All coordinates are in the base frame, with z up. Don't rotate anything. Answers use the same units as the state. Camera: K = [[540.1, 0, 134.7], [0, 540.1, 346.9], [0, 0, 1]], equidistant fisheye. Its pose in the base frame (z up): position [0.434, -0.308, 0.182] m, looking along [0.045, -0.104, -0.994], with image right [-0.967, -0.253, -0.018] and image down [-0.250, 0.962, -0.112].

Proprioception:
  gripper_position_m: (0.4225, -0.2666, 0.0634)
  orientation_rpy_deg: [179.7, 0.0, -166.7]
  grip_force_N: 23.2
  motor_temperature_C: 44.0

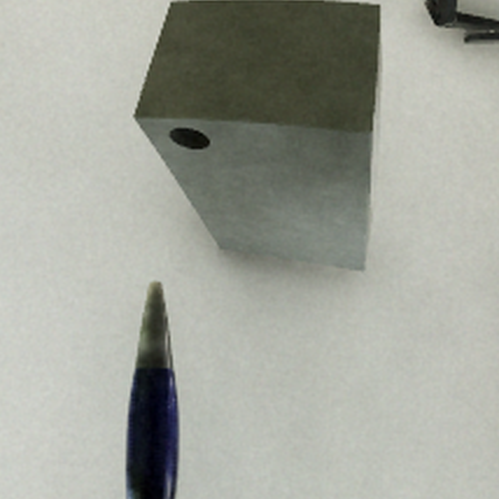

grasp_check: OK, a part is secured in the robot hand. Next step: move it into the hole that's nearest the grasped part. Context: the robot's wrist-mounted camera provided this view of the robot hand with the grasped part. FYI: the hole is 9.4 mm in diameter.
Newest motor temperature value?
44.0 C

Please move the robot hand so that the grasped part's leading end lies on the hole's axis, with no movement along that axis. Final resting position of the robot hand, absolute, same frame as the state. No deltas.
(0.4230, -0.2666, 0.0694)
